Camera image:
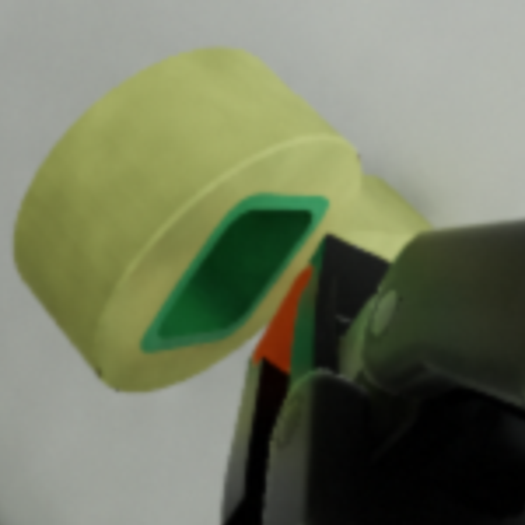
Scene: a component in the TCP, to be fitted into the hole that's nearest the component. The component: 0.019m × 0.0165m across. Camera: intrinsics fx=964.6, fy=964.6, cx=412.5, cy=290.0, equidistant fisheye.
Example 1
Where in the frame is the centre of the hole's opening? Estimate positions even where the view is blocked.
(236, 273)
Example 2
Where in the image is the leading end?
(291, 299)
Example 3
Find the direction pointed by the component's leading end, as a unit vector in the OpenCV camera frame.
[-0.82, -0.57, 0.06]
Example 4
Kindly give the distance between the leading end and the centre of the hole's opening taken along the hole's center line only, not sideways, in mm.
7.5 mm
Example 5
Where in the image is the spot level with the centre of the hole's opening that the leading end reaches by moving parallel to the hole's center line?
(257, 264)
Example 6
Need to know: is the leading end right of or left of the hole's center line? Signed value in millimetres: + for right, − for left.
3.2
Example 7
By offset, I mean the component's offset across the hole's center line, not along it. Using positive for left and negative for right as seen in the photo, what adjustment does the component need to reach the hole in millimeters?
+3.2 mm
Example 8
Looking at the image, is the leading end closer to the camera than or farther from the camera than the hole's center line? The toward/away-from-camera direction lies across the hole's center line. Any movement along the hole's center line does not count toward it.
farther
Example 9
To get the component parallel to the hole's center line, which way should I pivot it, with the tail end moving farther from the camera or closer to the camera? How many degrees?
closer, 11°
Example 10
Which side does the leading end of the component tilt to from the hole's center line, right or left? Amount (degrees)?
left, 11°
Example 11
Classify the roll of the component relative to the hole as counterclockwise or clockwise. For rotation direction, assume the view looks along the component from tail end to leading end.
counterclockwise
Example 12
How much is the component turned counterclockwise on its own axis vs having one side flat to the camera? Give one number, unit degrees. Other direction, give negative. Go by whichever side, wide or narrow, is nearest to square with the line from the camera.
30
